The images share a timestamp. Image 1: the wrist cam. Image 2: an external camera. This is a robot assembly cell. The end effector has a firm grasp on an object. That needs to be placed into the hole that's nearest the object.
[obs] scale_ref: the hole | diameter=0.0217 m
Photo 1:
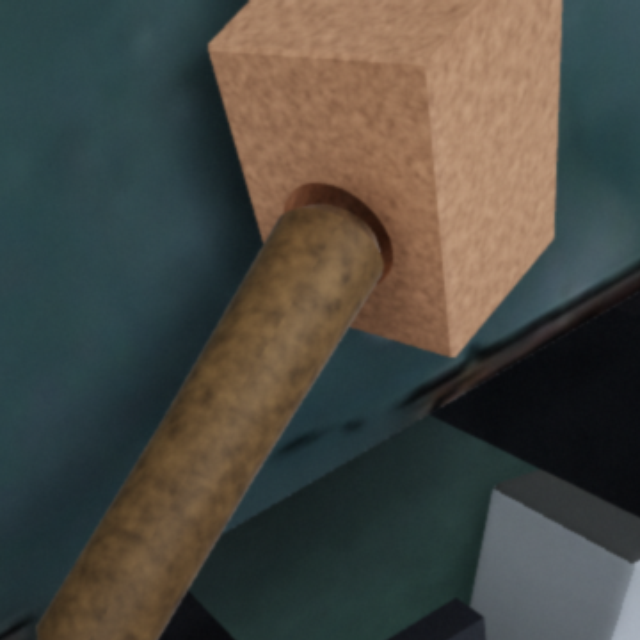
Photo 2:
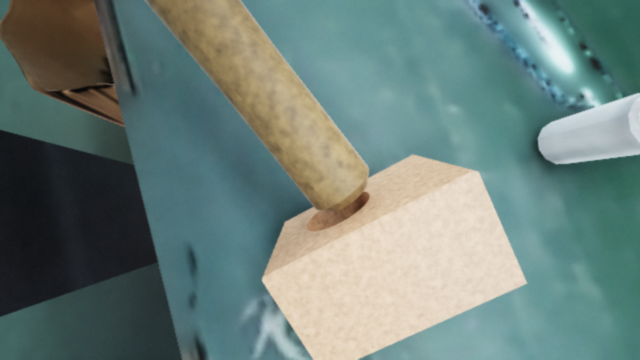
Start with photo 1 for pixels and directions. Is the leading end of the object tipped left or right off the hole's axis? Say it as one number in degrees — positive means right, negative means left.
-10
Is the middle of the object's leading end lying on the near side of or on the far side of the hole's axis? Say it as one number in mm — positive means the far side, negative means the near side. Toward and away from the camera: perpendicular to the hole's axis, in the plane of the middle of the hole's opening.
-6.4
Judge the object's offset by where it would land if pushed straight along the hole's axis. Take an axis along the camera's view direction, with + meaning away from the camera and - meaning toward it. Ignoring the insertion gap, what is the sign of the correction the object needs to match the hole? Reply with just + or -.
+
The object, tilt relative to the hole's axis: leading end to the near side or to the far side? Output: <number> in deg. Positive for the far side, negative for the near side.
-4
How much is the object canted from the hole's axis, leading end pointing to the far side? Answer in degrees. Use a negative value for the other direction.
-4
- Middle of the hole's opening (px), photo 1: (336, 237)
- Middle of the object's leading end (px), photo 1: (336, 234)
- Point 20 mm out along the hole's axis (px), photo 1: (264, 319)
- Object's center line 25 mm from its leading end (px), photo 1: (260, 361)
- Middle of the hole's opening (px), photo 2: (337, 210)
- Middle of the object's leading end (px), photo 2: (347, 194)
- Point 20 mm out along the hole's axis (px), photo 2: (305, 153)
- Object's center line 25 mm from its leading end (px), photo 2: (291, 124)
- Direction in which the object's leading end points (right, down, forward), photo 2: [0.62, 0.75, 0.24]
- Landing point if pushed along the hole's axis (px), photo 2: (353, 206)
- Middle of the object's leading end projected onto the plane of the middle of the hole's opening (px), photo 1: (351, 217)
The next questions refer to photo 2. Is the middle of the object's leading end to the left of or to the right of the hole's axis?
Right
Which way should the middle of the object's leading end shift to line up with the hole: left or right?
Left
